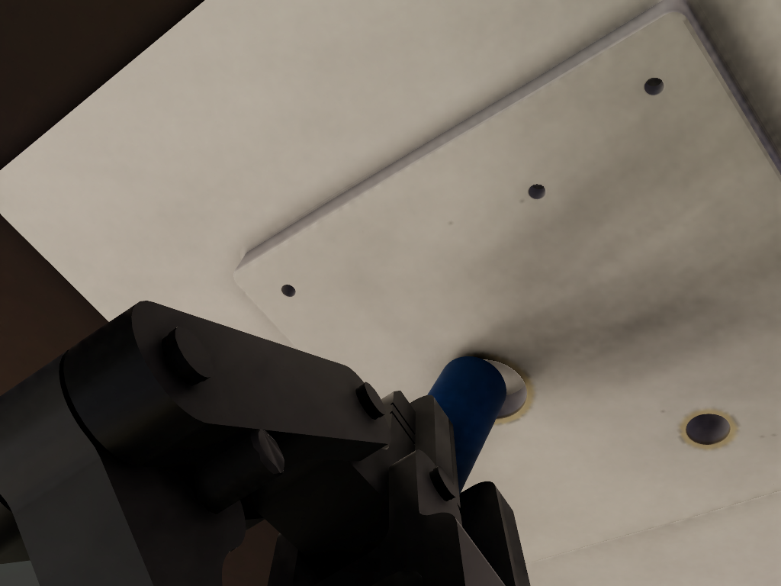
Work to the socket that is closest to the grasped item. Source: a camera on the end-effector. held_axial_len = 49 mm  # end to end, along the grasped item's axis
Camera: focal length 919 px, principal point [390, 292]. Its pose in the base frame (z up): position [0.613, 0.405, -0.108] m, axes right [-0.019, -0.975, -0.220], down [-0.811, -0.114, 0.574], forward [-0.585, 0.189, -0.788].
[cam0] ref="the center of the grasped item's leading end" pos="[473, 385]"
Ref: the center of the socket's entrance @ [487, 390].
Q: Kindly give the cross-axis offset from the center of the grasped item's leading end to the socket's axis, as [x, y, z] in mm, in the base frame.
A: [-3.3, -2.9, 0.0]
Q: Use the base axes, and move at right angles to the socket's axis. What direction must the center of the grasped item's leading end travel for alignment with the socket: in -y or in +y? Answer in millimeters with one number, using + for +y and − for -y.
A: -3
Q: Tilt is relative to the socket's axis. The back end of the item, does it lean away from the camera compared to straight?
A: No
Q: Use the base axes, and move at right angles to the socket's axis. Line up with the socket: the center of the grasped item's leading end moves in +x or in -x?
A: -x
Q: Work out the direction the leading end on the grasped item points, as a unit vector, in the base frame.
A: [-0.16, -0.13, -0.98]
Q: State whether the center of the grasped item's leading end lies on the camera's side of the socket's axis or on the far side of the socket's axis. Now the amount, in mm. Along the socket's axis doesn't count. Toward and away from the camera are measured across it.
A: camera's side, 3 mm
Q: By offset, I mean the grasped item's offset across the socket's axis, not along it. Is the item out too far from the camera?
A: No
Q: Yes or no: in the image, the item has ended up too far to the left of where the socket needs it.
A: Yes
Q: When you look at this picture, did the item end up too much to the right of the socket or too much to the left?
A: left
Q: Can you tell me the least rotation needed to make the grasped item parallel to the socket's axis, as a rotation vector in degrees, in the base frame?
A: [8, -9, 0]
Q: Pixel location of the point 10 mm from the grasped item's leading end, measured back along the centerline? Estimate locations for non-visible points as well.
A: [460, 409]
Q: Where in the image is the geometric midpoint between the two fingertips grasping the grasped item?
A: [425, 491]
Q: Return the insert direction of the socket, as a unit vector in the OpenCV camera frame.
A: [0.22, -0.57, 0.79]
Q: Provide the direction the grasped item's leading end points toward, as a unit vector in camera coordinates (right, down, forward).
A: [0.35, -0.42, 0.84]
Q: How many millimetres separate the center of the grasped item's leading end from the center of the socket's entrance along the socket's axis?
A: 3 mm
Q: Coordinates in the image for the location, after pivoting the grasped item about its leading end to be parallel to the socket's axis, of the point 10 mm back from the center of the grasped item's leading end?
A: [466, 416]
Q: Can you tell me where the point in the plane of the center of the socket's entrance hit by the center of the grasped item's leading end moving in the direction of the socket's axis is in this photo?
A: [475, 377]
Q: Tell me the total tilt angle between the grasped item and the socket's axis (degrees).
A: 12°
